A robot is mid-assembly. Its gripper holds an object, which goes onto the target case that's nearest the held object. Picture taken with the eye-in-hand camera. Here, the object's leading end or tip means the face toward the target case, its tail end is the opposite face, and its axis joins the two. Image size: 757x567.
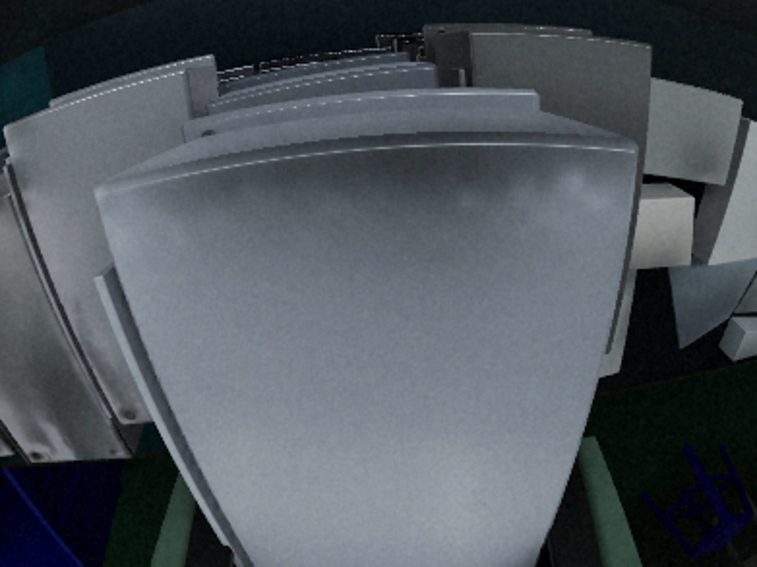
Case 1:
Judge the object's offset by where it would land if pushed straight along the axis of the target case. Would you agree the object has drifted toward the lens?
No
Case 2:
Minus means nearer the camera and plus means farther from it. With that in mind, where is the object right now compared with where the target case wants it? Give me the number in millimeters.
+6.5 mm
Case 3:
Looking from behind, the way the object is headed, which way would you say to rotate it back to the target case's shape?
Counterclockwise.
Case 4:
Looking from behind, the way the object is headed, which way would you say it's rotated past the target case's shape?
Clockwise.
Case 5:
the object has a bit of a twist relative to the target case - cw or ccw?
cw
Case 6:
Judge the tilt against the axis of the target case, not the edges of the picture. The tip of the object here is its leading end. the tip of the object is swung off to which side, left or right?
right
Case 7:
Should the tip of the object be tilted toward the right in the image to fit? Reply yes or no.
no
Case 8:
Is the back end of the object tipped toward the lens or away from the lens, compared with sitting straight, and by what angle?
Toward the lens, 4°
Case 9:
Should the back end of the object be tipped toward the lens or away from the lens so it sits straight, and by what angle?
Away from the lens, 4°
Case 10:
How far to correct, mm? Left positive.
3.2 mm
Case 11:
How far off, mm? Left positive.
-3.2 mm
